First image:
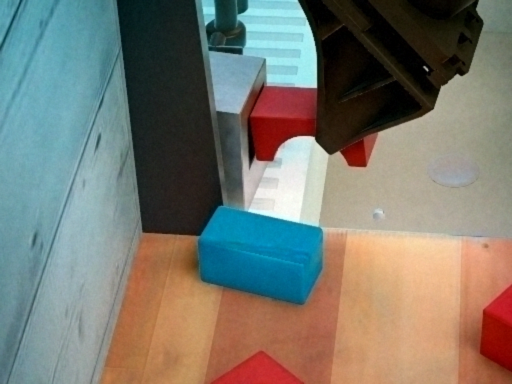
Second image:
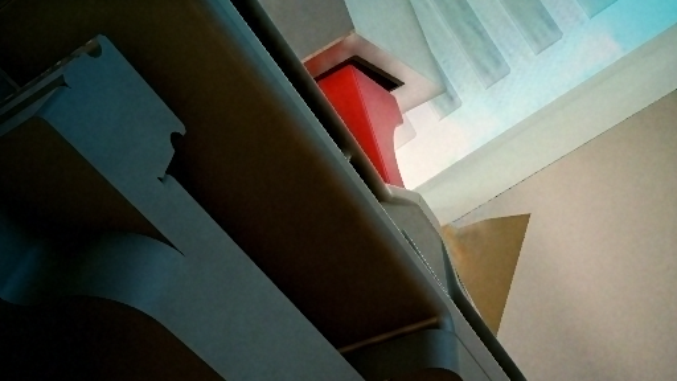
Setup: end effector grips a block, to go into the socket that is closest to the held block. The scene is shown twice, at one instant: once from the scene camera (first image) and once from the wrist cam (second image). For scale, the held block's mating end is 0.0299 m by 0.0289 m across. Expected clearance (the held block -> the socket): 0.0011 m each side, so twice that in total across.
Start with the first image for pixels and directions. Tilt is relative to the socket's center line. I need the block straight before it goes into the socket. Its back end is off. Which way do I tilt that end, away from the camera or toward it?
Away from the camera.
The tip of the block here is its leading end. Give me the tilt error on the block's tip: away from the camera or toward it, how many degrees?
Away from the camera, 4.1°
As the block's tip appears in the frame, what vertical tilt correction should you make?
Tip tilted up
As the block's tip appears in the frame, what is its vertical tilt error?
Tip tilted down
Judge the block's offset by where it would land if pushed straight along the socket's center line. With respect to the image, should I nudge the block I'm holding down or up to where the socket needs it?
down
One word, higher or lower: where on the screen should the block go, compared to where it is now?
lower
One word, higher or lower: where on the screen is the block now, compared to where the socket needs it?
higher
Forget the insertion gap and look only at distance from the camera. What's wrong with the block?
Too close to the camera.
